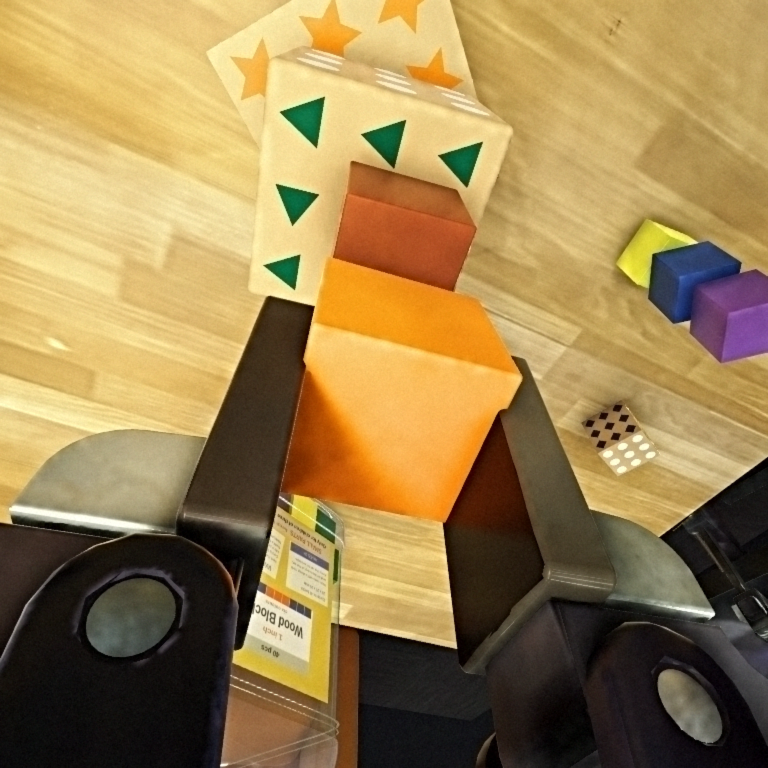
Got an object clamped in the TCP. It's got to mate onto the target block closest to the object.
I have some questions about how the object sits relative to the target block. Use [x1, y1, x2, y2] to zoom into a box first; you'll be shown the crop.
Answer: [180, 90, 630, 540]
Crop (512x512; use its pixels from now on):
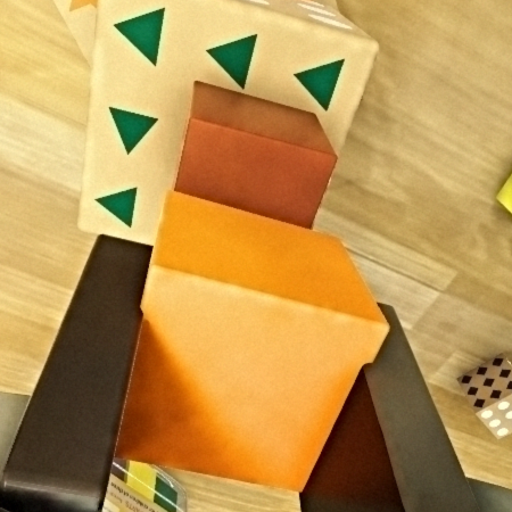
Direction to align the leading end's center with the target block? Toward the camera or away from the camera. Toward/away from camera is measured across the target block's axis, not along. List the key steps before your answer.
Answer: Leading end at [230, 292], target block at [245, 205]
Gap along the axis ≈ 21.4 mm
Pushed straight on, it lands at [227, 228]
Its miss has a component of 20.8 px away from the camera
Scale that way ≈ 5.19 px/mm
Offset = 20.8 / 5.19 = 4.0 mm
=> Toward
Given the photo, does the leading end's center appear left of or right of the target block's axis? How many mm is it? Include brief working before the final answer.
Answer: Leading end at [230, 292], target block at [245, 205]
Gap along the axis ≈ 21.4 mm
Pushed straight on, it lands at [227, 228]
Its miss has a component of 20.2 px left
Scale that way ≈ 5.6 px/mm
Offset = 20.2 / 5.6 = 3.6 mm
=> Left, 3.6 mm
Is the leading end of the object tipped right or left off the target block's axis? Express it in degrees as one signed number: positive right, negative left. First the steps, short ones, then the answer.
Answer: Leading end at [230, 292]
20 mm back along its center line: [236, 368]
If it were straight, that would be at [234, 382]
The difference has a component of 3.6 px right
At about 8.38 px/mm, that's 3.6 / 8.38 = 0.4 mm
Its back end leans asin(0.4 / 20) = 1° that way, so its leading end points left
=> -1
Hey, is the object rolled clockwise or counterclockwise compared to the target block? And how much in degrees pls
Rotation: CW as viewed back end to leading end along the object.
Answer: Clockwise, 2°
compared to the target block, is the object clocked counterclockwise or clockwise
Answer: clockwise
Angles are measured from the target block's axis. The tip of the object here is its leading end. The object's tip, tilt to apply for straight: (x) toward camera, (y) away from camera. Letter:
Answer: x
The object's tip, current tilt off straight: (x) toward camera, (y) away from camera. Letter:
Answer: y
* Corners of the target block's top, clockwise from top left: [189, 115], [340, 156], [292, 279], [160, 250]
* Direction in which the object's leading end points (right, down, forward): [-0.04, -0.52, 0.85]
